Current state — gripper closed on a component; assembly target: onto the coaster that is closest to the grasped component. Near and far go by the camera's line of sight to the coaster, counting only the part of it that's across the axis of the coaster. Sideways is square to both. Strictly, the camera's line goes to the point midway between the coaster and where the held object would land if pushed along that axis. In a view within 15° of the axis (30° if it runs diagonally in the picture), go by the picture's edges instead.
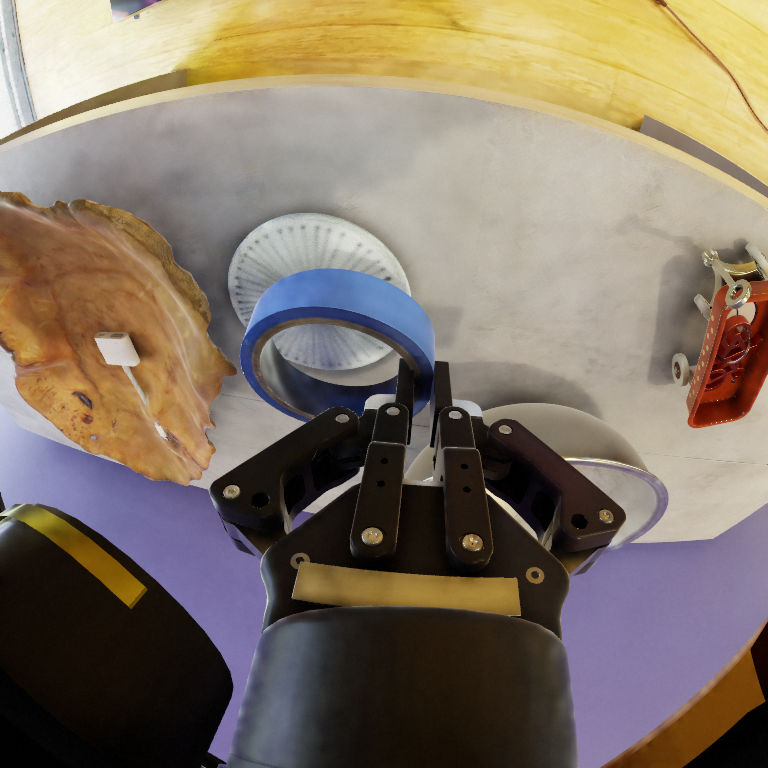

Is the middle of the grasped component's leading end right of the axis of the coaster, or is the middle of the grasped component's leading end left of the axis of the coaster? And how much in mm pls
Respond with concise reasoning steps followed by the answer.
Leading end at [341, 342], coaster at [314, 304]
Gap along the axis ≈ 21.8 mm
Pushed straight on, it lands at [350, 315]
Its miss has a component of 37.5 px right
Scale that way ≈ 1.83 px/mm
Offset = 37.5 / 1.83 = 20.5 mm
Answer: right, 20.5 mm
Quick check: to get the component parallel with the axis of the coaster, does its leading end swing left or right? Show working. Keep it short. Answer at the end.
Leading end at [341, 342]
20 mm back along its center line: [335, 374]
If it were straight, that would be at [332, 371]
The difference has a component of 3.3 px right
At about 2.11 px/mm, that's 3.3 / 2.11 = 1.6 mm
Its rear end leans asin(1.6 / 20) = 5° that way, so its leading end points left
Answer: right
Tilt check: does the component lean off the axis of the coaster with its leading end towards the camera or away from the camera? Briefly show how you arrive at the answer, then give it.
If it were straight, the component would be seen about 45° from end-on
It's seen about 49° from end-on
Its rear end leans 49 - 45 = 4° away from the camera, so its leading end points towards the camera
Answer: towards
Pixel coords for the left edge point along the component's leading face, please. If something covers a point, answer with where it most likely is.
[252, 316]
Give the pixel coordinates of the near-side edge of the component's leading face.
[372, 275]
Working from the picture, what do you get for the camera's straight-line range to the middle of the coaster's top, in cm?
21.5 cm
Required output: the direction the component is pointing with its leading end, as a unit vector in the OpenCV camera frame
[0.09, -0.81, 0.58]
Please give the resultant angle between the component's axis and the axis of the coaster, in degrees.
6°
